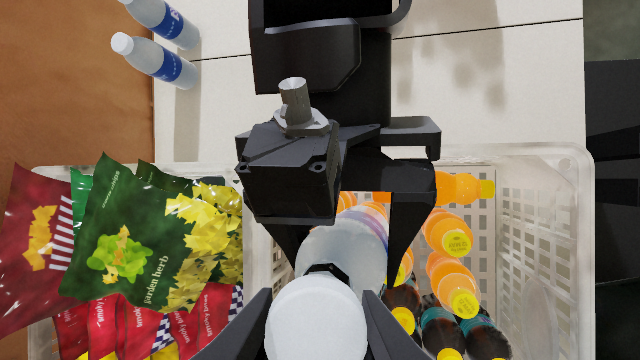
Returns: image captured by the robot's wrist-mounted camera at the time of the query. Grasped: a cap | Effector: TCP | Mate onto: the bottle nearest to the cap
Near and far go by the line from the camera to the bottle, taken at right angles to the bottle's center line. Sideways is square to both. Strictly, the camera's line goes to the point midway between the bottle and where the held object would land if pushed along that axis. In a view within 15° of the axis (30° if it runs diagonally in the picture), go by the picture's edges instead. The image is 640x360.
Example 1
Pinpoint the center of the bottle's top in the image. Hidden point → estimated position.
(322, 294)
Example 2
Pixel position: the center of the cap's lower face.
(316, 320)
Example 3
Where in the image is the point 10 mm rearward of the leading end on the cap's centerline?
(315, 336)
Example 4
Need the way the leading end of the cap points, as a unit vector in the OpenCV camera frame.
[0.01, -0.04, 1.00]
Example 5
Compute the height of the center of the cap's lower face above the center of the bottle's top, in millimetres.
40.7
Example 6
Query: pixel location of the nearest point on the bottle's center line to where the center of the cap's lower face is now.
(295, 338)
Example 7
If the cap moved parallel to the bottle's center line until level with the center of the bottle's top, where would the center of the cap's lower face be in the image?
(337, 281)
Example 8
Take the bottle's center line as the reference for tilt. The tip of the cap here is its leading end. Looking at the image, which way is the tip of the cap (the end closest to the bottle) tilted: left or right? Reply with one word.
left
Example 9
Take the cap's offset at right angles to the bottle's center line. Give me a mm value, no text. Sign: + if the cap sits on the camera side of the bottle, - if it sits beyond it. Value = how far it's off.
9.1
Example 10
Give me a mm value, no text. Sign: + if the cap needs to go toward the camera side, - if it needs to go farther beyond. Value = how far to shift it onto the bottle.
-9.1
